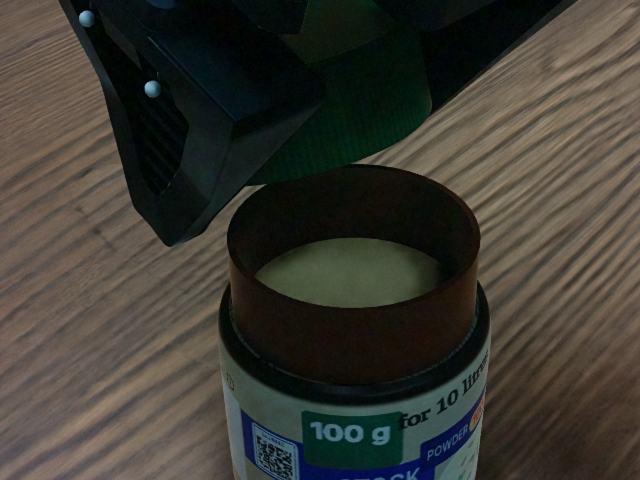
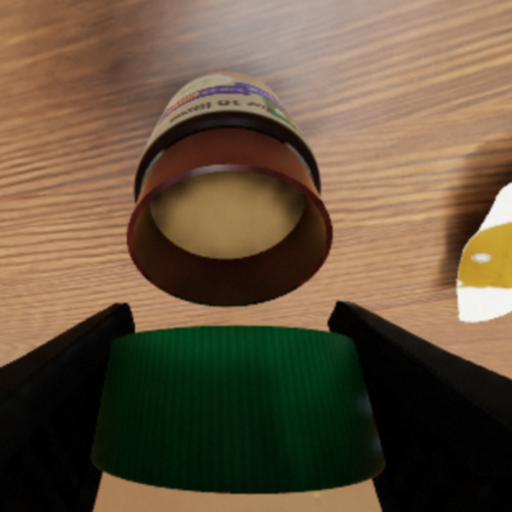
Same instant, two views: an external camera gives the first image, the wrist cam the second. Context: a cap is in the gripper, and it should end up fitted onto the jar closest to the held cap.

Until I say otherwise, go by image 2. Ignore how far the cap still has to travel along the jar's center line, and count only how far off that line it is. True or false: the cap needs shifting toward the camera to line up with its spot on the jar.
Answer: True
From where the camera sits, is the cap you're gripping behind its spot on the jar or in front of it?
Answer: Behind
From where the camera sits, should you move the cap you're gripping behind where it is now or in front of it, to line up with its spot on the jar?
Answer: In front
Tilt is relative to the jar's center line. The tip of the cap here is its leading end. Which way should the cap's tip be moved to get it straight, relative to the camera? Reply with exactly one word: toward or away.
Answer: away
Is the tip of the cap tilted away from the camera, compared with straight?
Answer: No
